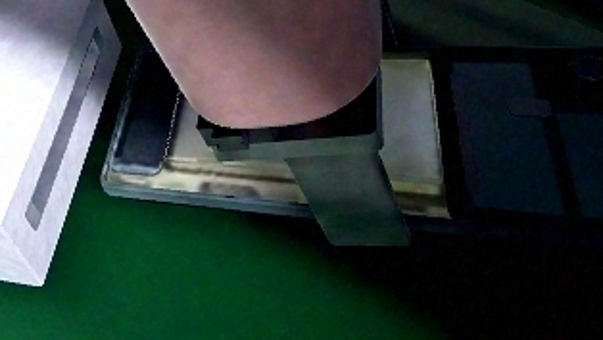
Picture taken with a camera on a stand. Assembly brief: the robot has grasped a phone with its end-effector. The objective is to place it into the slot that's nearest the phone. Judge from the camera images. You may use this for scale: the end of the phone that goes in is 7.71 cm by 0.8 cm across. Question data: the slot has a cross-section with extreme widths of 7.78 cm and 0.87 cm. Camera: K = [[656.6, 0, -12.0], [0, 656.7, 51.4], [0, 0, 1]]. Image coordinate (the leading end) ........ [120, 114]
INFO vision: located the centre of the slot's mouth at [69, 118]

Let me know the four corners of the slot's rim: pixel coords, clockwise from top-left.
[92, 36], [99, 52], [41, 215], [31, 200]
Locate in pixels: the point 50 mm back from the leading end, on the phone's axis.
[249, 121]
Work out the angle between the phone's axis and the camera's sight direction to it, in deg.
73°
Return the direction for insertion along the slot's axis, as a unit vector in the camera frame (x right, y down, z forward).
[-0.84, 0.05, 0.55]
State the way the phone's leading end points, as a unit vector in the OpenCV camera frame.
[-0.88, -0.01, 0.47]
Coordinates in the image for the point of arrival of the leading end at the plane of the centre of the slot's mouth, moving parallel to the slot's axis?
[112, 114]
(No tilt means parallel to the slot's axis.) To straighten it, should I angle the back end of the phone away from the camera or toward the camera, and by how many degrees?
Toward the camera, 5 degrees
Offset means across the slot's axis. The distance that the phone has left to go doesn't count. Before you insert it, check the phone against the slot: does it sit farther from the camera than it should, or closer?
Farther
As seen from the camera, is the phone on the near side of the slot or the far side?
far
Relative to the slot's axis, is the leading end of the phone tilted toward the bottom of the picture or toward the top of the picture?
up
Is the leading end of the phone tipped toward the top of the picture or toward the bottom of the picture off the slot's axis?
up
